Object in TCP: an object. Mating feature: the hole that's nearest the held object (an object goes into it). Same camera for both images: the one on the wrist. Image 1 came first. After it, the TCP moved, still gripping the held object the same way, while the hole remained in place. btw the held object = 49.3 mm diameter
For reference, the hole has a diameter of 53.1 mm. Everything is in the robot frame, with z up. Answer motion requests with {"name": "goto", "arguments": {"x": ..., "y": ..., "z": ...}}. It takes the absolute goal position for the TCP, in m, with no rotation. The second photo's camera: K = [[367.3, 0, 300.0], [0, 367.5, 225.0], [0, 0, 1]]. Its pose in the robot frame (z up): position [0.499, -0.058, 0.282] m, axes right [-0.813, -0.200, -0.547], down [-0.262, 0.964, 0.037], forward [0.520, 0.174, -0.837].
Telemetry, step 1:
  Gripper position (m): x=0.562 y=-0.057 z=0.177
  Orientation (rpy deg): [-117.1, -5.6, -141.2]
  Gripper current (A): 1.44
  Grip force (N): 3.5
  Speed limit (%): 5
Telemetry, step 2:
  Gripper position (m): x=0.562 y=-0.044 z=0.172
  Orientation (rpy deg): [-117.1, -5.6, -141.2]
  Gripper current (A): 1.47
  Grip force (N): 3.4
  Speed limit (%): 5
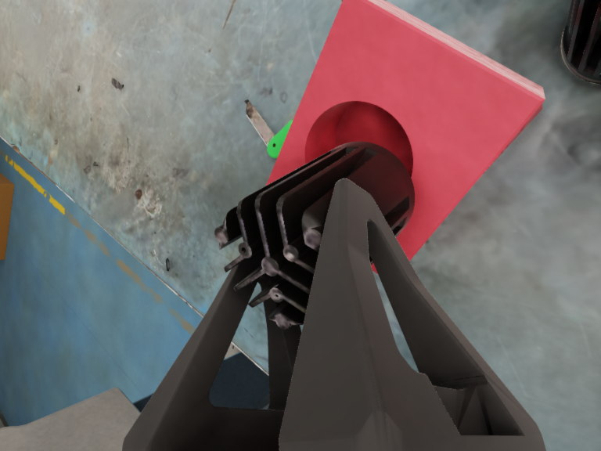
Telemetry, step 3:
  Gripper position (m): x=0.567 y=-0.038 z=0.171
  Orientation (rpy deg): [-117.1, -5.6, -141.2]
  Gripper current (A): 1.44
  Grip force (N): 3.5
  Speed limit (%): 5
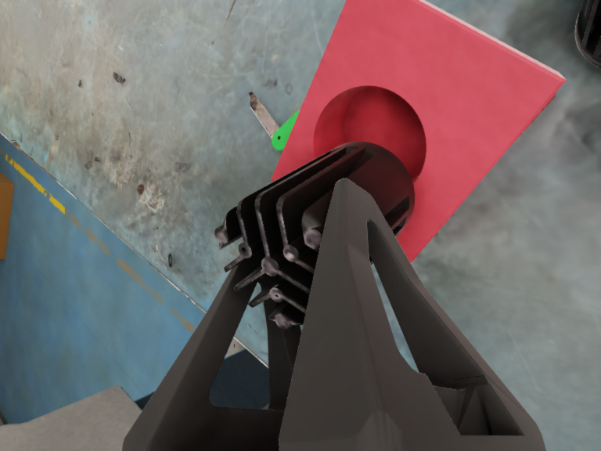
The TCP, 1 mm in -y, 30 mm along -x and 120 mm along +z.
{"name": "goto", "arguments": {"x": 0.537, "y": -0.039, "z": 0.291}}
